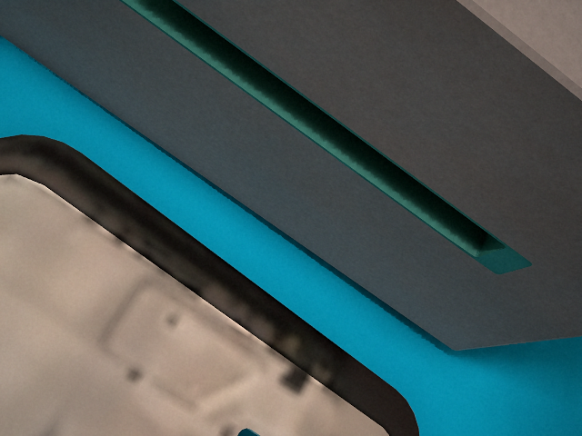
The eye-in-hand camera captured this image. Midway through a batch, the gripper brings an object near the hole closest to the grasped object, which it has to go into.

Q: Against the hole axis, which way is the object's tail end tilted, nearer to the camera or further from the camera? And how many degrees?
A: 1° nearer
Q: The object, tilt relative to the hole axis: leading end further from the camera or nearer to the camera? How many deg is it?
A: 1° further
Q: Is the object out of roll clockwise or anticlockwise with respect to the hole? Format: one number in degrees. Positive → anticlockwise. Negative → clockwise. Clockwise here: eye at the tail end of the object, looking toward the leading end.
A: -10
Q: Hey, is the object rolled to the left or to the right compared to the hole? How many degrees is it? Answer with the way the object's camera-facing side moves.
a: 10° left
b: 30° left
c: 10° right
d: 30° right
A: c
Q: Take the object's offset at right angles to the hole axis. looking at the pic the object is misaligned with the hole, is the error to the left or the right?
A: to the right
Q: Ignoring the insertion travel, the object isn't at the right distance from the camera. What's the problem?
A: It's too far from the camera.
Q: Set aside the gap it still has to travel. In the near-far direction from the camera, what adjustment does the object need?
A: Move it nearer the camera.
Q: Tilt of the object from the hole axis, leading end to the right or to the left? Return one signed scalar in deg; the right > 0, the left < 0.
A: 0
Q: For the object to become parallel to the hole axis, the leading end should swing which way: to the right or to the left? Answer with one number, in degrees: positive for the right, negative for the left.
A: 0
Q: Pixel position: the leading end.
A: [245, 284]
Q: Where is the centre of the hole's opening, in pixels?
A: [300, 113]
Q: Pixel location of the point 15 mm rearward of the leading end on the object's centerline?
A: [186, 381]
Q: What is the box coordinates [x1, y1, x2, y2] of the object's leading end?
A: [40, 125, 420, 406]
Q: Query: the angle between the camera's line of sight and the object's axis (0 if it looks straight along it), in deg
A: 73
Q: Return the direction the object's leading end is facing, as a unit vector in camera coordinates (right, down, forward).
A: [0.47, -0.78, 0.42]
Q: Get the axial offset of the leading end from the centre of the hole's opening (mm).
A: 25
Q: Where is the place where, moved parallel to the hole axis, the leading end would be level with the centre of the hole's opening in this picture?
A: [328, 149]
